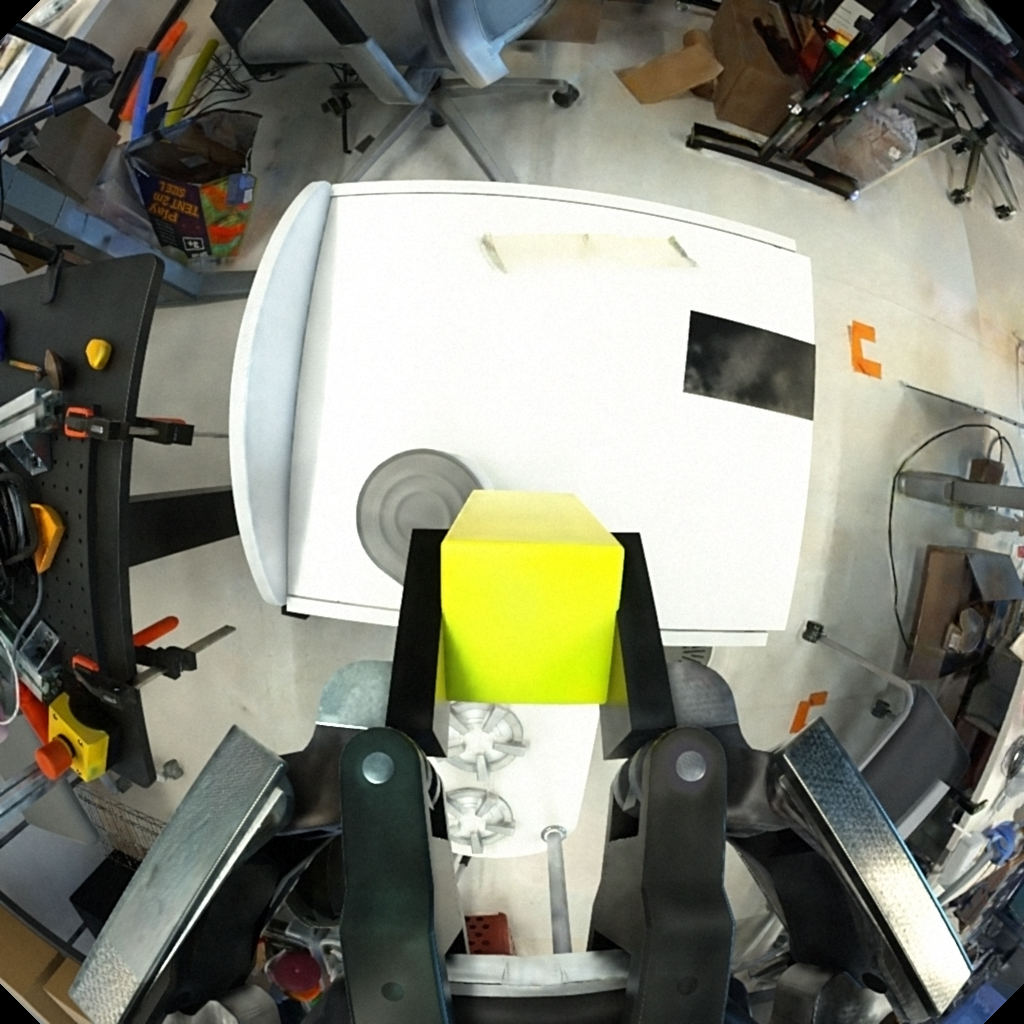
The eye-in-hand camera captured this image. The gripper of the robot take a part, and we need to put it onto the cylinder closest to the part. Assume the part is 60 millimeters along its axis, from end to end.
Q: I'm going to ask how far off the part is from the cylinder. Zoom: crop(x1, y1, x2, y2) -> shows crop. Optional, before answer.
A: crop(280, 140, 870, 730)
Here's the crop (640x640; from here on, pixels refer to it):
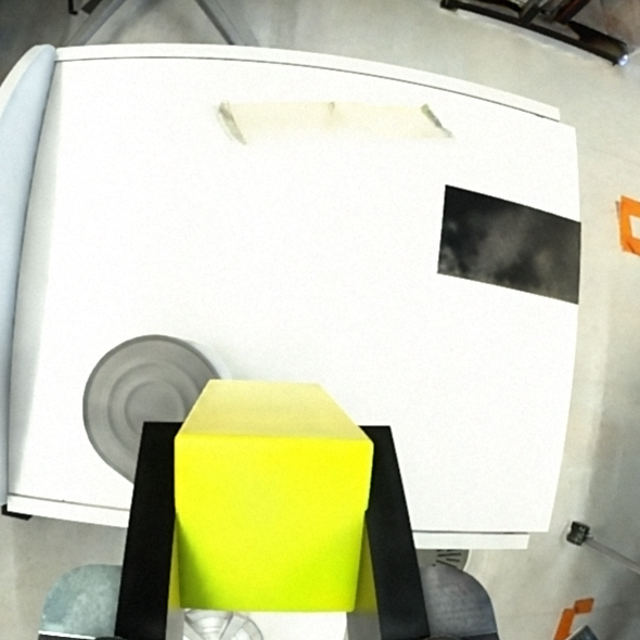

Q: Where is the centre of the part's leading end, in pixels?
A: (263, 436)

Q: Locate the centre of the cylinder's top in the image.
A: (152, 413)

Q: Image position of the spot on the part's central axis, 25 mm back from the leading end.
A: (265, 464)

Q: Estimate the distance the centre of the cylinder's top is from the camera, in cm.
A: 14.9 cm

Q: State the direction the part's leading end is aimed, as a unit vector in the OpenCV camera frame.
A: [0.00, -0.18, 0.98]

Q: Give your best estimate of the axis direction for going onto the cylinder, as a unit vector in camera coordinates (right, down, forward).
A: [-0.01, -0.10, 0.99]

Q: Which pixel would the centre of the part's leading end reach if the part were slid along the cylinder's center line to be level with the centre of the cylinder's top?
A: (261, 429)

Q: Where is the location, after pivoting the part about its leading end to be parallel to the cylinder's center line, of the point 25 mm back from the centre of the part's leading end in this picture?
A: (266, 455)

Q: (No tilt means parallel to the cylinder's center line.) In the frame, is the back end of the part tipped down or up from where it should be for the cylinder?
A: down

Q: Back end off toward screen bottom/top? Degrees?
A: Toward screen bottom, 5°

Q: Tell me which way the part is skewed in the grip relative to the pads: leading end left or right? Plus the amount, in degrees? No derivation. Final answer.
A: 1 degree right

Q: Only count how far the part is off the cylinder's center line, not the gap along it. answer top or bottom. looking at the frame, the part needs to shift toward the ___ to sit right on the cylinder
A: top

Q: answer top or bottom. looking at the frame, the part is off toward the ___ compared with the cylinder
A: bottom

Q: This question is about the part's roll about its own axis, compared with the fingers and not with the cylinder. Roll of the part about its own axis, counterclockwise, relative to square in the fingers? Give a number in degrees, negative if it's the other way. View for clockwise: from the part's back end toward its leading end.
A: -1

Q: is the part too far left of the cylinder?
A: no

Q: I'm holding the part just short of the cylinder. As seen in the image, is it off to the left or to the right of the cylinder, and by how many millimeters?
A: To the right, 31.2 mm
